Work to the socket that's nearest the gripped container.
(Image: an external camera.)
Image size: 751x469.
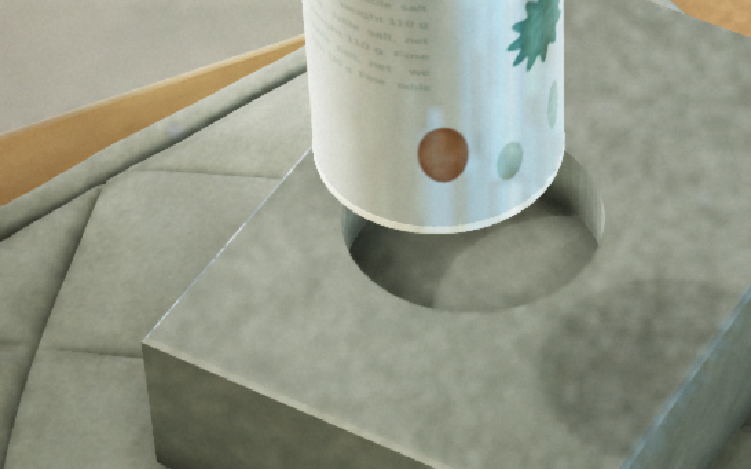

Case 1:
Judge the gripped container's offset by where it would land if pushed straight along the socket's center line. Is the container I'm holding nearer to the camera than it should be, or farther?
It's nearer than it should be.

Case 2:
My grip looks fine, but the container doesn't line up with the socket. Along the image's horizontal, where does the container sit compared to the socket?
To the left of it.

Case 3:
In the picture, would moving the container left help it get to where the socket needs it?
No
